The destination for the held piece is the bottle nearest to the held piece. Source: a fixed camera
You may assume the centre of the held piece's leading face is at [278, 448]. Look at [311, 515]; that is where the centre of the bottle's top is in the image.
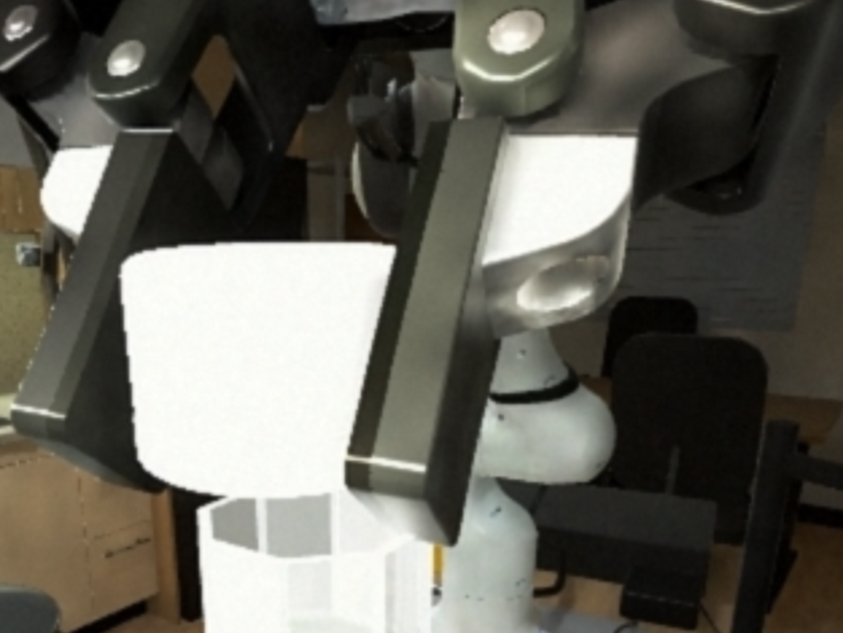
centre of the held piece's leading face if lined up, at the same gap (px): [310, 462]
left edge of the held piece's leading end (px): [139, 453]

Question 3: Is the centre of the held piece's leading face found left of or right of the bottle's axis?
left

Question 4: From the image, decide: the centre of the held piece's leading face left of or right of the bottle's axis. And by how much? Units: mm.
left, 3.5 mm

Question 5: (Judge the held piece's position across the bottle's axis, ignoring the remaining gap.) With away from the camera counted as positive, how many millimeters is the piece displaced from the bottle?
6.5 mm

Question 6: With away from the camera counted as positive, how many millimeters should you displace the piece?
-6.5 mm
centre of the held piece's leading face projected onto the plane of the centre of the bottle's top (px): [280, 497]

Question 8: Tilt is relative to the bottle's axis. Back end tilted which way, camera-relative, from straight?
Toward the camera.

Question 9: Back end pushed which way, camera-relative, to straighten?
Away from the camera.

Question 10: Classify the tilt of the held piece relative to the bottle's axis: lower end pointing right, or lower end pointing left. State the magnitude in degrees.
right, 1 deg
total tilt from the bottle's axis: 7 deg
